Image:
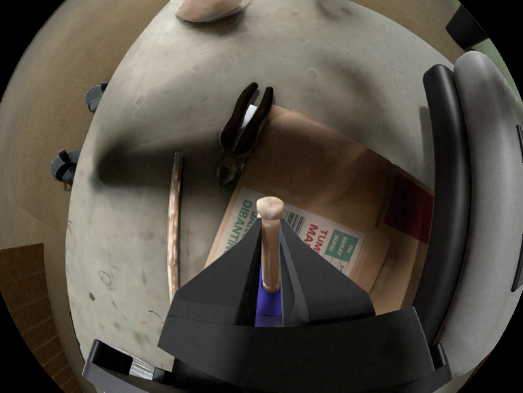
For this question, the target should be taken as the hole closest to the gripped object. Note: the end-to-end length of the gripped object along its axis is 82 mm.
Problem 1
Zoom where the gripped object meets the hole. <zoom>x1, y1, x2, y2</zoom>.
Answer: <zoom>210, 200, 310, 300</zoom>
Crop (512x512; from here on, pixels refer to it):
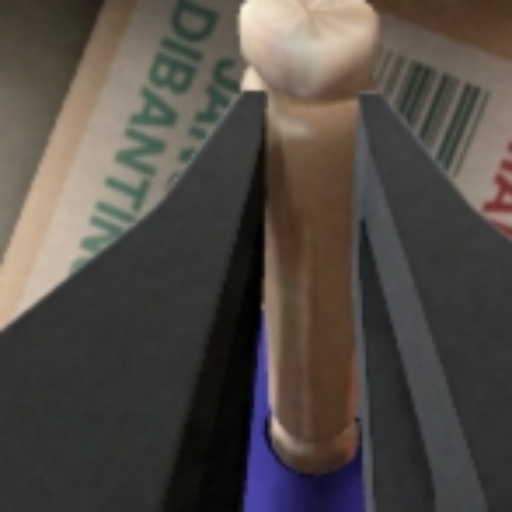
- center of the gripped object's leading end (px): x=313, y=441
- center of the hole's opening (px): x=309, y=436
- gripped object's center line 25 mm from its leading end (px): x=313, y=344
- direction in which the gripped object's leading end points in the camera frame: [0.04, 0.89, 0.45]
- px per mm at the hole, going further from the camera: 4.8
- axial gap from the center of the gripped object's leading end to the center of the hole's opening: 3.0 mm
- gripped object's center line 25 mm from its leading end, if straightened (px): x=332, y=355
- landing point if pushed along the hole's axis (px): x=311, y=450

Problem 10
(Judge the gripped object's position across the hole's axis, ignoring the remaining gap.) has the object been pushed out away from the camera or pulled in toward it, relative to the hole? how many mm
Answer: pulled in toward the camera, 2.7 mm

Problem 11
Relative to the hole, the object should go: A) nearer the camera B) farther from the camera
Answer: B

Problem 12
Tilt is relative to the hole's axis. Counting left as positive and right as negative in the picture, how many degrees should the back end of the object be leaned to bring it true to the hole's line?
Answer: -7°

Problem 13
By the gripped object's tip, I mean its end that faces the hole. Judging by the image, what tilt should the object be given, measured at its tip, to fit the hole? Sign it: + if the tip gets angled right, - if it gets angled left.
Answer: -7°

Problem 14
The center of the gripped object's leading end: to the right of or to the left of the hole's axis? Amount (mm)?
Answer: 0.8 mm right

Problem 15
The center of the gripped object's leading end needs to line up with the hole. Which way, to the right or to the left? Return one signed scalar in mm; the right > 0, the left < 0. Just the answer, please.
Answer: -0.8

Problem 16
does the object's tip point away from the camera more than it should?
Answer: no

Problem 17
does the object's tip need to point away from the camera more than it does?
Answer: yes
